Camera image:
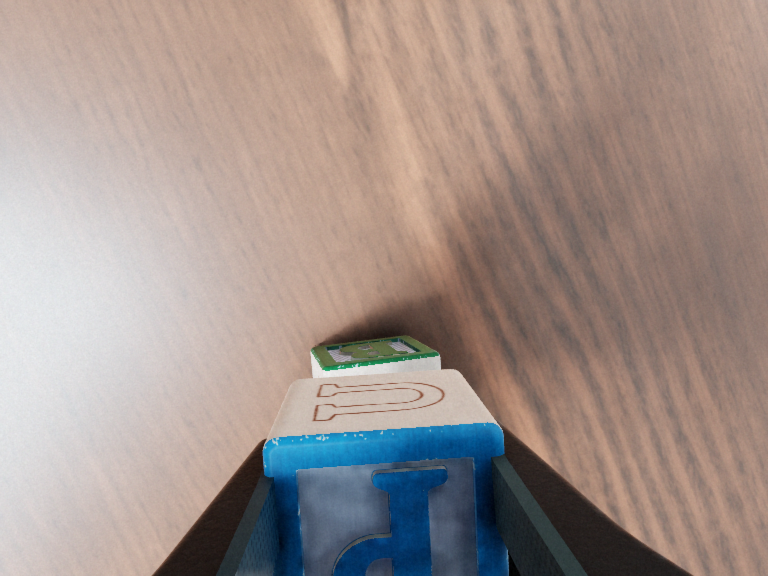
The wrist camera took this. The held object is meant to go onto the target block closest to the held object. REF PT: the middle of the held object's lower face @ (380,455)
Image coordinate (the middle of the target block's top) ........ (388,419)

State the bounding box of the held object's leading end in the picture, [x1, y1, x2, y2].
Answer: [288, 366, 468, 543]

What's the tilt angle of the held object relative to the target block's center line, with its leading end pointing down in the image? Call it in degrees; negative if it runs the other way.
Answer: -1

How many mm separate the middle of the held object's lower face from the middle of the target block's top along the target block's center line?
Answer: 39.7 mm

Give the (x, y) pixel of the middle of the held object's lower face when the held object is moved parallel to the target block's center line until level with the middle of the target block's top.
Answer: (343,398)

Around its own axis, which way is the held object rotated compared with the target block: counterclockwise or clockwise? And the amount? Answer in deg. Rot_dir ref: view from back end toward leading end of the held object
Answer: 2° clockwise

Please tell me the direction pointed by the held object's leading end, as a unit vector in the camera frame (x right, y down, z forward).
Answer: [-0.05, -0.10, 0.99]

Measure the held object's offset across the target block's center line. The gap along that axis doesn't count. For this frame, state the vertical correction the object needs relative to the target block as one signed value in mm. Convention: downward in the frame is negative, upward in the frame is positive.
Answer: -6.0 mm

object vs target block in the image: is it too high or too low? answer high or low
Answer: high

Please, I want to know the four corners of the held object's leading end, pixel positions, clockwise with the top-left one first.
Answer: (288,378), (461,366), (468,530), (300,543)

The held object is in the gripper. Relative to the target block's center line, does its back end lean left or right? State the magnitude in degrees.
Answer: 11° left

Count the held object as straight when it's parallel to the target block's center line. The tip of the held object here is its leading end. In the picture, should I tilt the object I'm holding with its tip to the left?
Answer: Yes

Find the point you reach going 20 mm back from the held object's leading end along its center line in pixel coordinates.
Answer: (386,509)

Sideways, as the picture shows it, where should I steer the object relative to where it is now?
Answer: Further right

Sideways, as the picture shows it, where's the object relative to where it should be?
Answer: Too far left
